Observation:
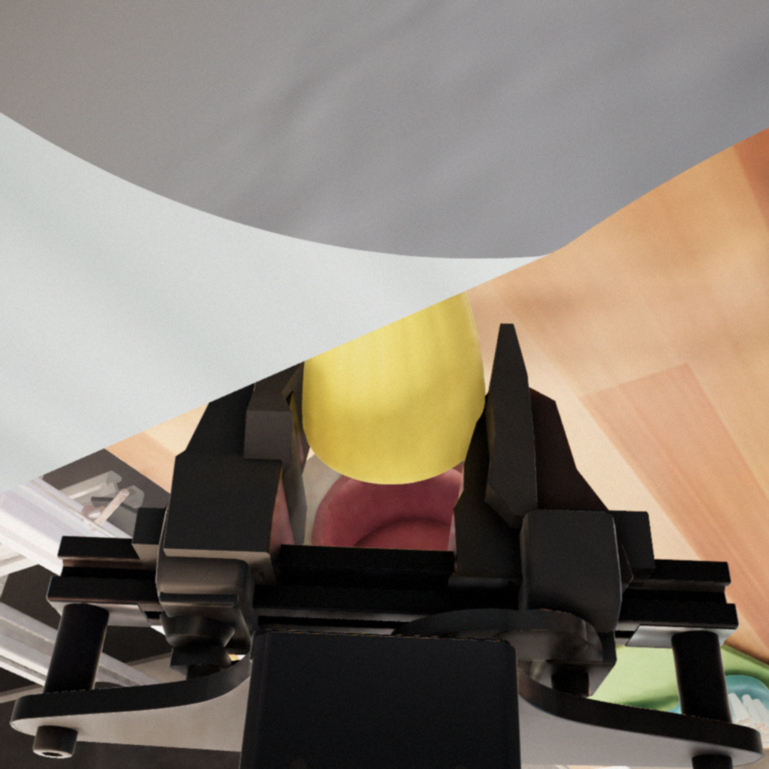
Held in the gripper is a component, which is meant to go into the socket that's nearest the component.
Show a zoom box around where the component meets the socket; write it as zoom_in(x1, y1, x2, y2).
zoom_in(220, 300, 610, 690)
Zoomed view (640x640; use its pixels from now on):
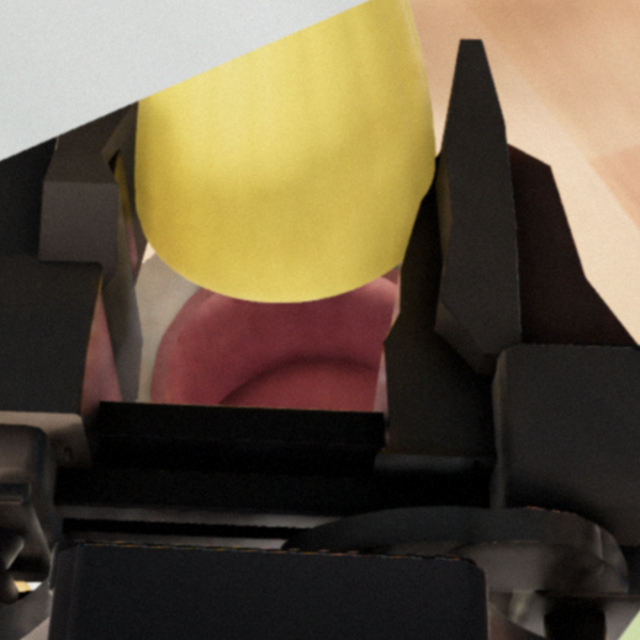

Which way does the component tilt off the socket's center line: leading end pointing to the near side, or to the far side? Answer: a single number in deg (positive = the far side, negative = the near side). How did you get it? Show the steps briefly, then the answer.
Leading end at (287, 206)
10 mm back along its center line: (282, 133)
If it were straight, that would be at (281, 146)
The difference has a component of 13.2 px to the far side
At about 7.77 px/mm, that's 13.2 / 7.77 = 1.7 mm
Its rear end leans asin(1.7 / 10) = 10° that way, so its leading end points to the near side
Answer: -10

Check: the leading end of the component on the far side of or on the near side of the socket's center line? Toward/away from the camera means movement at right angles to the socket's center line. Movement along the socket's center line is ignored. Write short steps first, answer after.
Leading end at (287, 206), socket at (307, 377)
Gap along the axis ≈ 28.6 mm
Pushed straight in, it lands at (301, 349)
Its miss has a component of 28.3 px to the far side
Scale that way ≈ 7.34 px/mm
Offset = 28.3 / 7.34 = 3.9 mm
Answer: far side

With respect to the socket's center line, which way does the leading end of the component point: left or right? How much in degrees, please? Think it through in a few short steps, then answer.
Leading end at (287, 206)
10 mm back along its center line: (282, 133)
If it were straight, that would be at (281, 146)
The difference has a component of 2.5 px right
At about 10.07 px/mm, that's 2.5 / 10.07 = 0.2 mm
Its rear end leans asin(0.2 / 10) = 1° that way, so its leading end points left
Answer: 1° left

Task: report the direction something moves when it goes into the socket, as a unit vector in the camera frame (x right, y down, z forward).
[0.07, 0.63, 0.77]

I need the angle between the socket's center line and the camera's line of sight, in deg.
30

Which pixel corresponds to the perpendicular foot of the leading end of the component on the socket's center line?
(293, 235)

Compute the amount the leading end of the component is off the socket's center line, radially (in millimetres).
3.9
